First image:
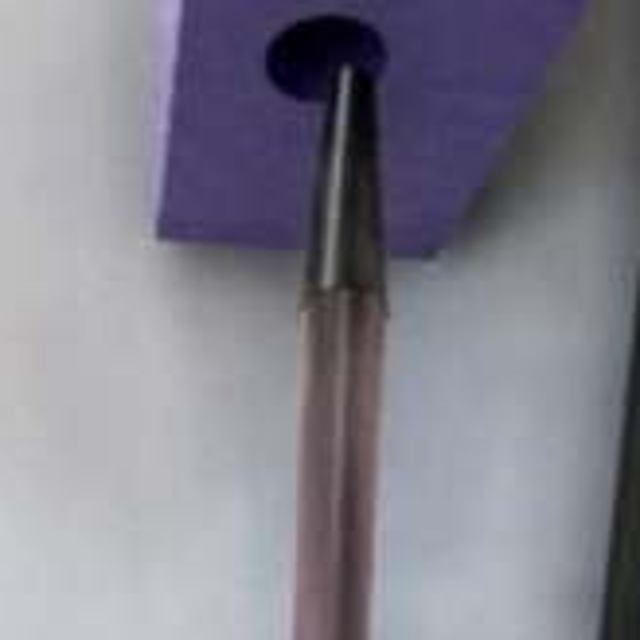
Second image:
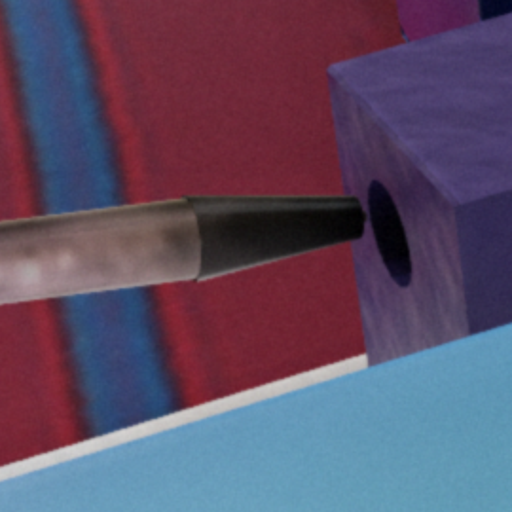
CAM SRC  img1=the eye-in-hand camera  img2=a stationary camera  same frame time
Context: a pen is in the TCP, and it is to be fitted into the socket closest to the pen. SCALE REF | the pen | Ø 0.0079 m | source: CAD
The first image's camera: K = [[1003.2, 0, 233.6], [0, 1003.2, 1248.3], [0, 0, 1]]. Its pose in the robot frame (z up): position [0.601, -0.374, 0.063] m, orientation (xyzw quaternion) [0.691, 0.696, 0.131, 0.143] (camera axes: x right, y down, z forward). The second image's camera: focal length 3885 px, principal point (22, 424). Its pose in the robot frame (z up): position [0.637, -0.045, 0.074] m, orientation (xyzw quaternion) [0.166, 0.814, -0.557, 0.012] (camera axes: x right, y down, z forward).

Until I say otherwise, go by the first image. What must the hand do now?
Tilt the pen's rear end 9.1° away from the viewer, pivoting on its leading end. Shift the pen 2.2 mm to the left and 3.1 mm away from the viewer. Then push it straight in.
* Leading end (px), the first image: (352, 73)
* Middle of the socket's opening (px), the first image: (325, 61)
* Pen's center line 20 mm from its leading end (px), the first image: (341, 358)
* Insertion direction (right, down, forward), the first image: [0.00, -0.92, -0.38]
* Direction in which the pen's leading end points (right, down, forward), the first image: [0.02, -0.97, -0.23]
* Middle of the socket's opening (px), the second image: (389, 234)
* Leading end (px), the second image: (367, 215)
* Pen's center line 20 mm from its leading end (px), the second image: (157, 242)
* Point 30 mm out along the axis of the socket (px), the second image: (84, 324)
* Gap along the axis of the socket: 2.4 mm
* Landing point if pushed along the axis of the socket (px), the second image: (391, 208)
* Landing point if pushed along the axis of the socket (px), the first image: (353, 33)
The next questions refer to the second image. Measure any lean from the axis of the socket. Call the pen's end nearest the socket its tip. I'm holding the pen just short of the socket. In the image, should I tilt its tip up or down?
Up
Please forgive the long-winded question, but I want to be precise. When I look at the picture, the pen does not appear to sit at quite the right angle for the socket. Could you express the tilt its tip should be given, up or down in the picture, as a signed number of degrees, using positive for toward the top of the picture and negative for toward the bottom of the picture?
+8.7°
